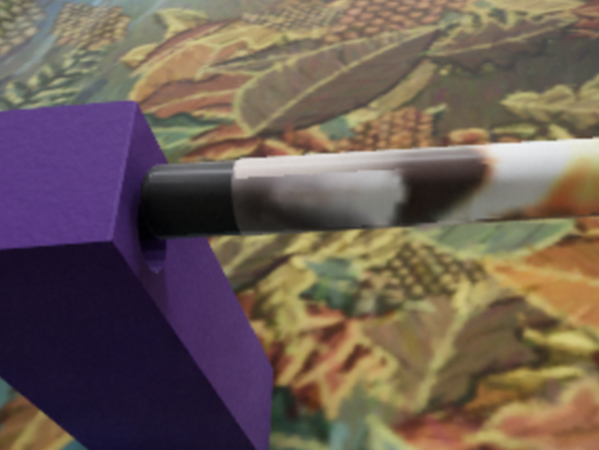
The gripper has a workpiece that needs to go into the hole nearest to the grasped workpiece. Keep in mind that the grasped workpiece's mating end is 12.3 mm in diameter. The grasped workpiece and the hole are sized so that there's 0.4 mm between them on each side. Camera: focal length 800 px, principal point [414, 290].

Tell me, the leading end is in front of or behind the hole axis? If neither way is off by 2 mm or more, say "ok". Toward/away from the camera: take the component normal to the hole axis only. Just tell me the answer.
in front
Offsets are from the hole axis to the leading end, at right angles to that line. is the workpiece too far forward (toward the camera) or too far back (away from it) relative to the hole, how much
too far forward, 3.4 mm
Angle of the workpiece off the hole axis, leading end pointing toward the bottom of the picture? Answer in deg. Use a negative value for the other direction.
-1
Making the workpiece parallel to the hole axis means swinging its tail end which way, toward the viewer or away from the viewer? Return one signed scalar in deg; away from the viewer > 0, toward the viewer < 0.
0
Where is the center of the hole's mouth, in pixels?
[152, 232]
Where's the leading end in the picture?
[149, 203]
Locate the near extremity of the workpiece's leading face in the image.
[136, 203]
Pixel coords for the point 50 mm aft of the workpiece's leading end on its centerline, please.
[459, 185]
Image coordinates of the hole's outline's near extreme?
[138, 234]
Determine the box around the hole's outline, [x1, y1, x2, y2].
[137, 193, 166, 271]
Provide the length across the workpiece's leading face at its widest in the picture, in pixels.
72 px
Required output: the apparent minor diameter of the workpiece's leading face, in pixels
25 px
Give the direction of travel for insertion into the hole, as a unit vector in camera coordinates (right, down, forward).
[-1.00, 0.07, 0.04]
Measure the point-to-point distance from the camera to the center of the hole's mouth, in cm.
14.0 cm
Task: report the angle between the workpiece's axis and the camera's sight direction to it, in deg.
70°
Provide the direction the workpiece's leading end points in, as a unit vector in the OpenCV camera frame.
[-1.00, 0.05, 0.03]
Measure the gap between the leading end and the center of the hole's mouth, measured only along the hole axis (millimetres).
1.3 mm
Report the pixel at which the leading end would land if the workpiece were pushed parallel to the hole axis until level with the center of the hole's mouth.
[141, 203]
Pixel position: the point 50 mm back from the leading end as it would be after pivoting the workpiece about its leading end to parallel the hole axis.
[458, 178]
